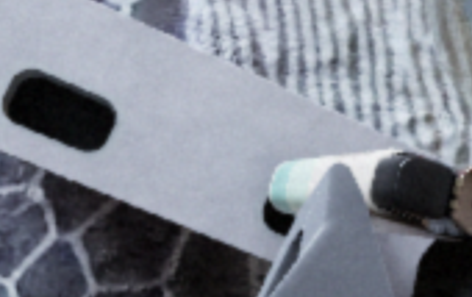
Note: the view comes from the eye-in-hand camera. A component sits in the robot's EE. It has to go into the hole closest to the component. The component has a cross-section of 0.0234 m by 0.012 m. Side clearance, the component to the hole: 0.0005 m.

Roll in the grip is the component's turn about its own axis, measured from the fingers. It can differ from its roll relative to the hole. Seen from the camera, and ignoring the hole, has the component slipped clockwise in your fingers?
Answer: No
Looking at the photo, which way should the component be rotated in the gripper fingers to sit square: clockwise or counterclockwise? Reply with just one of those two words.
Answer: clockwise
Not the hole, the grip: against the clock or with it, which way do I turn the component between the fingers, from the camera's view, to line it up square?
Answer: with
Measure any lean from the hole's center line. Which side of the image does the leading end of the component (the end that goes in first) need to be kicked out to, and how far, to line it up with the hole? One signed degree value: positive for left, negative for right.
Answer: -4°
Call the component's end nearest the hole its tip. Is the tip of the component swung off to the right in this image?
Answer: No.
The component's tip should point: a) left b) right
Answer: b
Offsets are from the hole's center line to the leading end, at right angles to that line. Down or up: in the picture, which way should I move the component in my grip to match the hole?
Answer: down
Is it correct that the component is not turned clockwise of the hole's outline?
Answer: Yes
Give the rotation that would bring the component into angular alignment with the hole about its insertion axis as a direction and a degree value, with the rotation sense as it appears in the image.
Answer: clockwise 7 deg
